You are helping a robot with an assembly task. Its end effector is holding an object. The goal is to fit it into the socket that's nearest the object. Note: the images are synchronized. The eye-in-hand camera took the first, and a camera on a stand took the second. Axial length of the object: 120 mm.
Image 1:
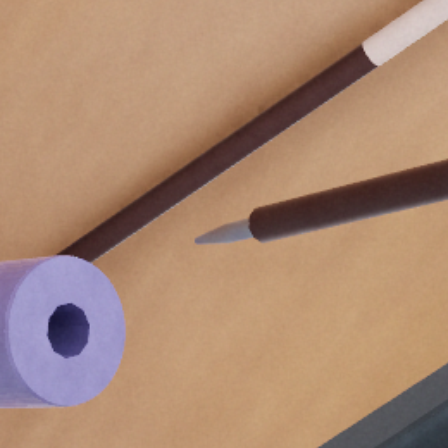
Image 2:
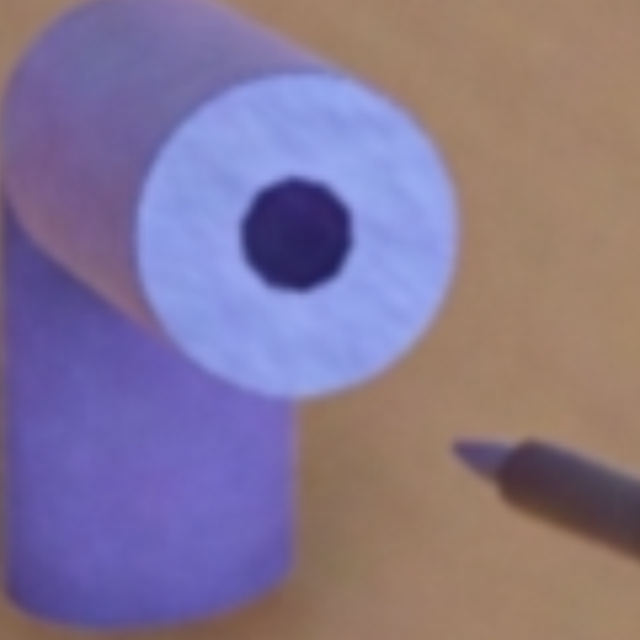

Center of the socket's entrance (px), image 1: x=68, y=330
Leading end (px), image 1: x=194, y=241
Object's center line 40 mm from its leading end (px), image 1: x=446, y=179
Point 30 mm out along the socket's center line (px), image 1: x=250, y=319
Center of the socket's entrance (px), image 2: x=296, y=235
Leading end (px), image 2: x=454, y=446
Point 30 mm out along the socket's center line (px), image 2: x=418, y=314
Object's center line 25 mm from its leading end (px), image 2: x=623, y=514
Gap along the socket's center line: 18 mm
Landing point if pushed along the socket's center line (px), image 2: x=382, y=395
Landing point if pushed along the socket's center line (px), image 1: x=92, y=252
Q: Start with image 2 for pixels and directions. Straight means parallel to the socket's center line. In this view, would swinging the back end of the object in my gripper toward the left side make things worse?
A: No
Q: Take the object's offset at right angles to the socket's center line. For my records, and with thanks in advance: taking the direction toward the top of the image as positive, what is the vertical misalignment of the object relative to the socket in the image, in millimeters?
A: -9 mm
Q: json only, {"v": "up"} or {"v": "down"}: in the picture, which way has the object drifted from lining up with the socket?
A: {"v": "down"}
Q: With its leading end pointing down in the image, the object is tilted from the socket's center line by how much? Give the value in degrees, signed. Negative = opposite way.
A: +1
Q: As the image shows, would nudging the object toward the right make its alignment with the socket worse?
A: Yes
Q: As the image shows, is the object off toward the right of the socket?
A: Yes
